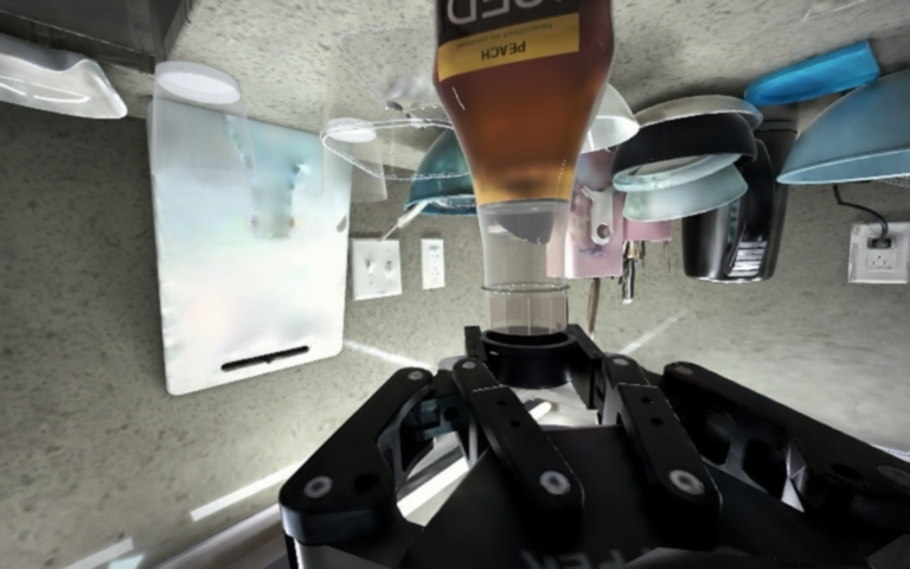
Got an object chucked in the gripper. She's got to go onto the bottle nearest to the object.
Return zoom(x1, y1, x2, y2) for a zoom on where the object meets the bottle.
zoom(430, 270, 580, 420)
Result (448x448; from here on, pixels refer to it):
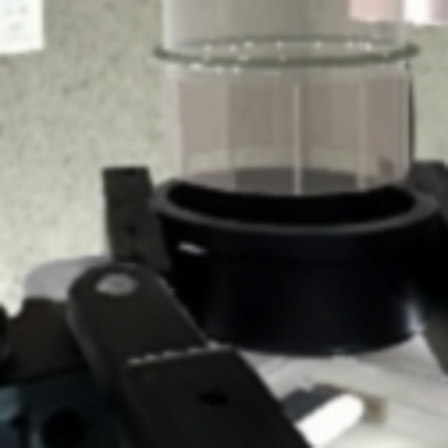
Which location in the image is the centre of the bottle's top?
(285, 166)
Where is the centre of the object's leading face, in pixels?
(288, 194)
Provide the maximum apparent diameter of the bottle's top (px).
241 px
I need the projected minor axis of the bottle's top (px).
51 px
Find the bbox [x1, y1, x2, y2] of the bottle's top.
[167, 143, 408, 194]
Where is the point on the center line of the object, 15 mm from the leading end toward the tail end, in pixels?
(289, 294)
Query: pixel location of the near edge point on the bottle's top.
(285, 194)
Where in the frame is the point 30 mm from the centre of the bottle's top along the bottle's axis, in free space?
(287, 360)
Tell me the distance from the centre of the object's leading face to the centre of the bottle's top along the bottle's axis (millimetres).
3.1 mm
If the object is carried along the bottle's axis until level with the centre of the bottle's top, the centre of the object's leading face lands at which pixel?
(288, 173)
